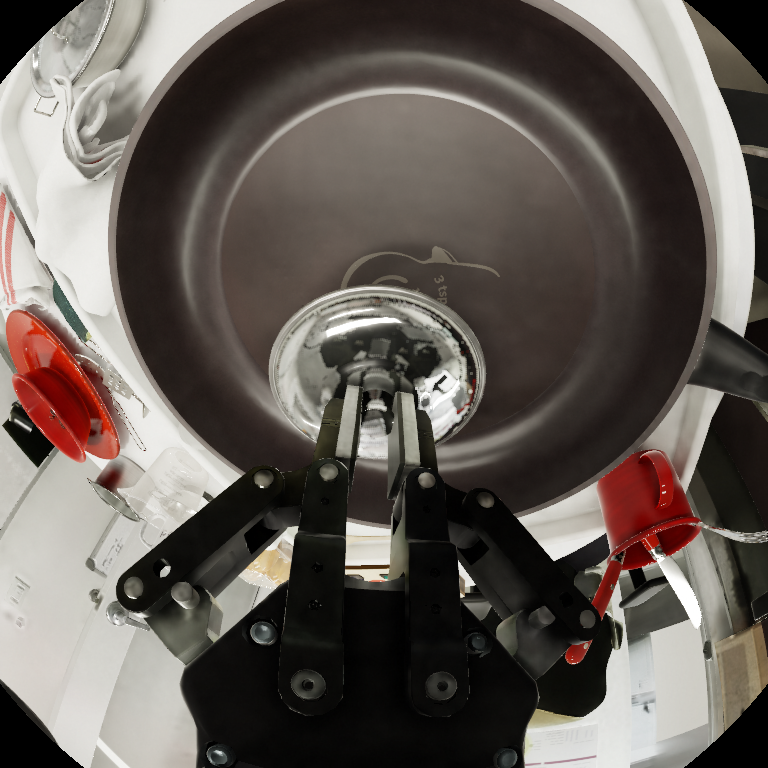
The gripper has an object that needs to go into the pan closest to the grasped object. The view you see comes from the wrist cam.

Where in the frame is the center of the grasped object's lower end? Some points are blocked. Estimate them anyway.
(376, 386)
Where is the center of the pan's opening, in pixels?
(387, 352)
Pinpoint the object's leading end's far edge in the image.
(359, 455)
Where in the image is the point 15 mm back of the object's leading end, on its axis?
(375, 410)
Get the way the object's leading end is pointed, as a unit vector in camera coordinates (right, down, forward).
[0.02, -0.62, 0.78]
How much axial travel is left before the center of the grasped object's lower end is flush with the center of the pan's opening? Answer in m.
0.0068 m
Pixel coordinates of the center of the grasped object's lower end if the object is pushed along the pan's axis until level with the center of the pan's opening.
(379, 377)
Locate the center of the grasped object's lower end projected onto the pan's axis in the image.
(384, 361)
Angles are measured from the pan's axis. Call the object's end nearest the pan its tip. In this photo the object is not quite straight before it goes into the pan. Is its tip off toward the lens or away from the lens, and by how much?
Away from the lens, 2°
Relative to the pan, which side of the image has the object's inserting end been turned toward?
Left
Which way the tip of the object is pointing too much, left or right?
It points too much to the left.
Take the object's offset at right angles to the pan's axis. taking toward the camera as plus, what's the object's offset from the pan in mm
-14.0 mm
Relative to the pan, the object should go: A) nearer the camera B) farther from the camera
A
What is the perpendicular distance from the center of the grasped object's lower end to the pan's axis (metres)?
0.0140
